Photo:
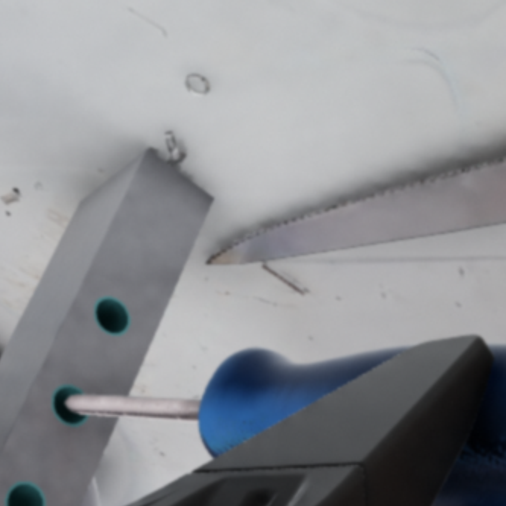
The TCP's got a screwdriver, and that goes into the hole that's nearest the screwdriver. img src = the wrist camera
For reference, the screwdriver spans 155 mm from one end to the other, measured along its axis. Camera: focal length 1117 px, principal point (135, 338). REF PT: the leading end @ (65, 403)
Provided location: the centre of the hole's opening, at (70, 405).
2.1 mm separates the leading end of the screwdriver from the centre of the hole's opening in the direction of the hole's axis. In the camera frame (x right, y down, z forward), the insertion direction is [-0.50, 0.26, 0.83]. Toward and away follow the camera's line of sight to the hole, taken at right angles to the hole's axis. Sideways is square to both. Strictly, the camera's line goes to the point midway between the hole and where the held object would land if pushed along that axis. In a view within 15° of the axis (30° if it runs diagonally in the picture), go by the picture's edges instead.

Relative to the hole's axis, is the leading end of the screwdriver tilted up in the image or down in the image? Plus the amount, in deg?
up, 13°

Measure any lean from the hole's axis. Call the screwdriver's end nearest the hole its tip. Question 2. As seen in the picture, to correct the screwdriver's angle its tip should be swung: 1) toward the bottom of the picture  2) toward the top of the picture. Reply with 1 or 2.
1

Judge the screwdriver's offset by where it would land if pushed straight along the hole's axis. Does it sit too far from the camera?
No.

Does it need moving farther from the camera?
Yes.

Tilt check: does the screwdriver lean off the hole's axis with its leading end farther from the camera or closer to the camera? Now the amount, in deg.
farther, 6°

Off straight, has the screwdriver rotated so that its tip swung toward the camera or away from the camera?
Away from the camera

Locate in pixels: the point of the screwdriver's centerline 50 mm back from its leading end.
(187, 412)

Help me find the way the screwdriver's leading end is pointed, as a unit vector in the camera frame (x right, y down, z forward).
[-0.50, 0.02, 0.86]

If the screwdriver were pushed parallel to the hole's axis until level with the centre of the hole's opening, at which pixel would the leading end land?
(61, 405)

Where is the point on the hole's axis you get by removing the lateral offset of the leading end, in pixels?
(75, 403)
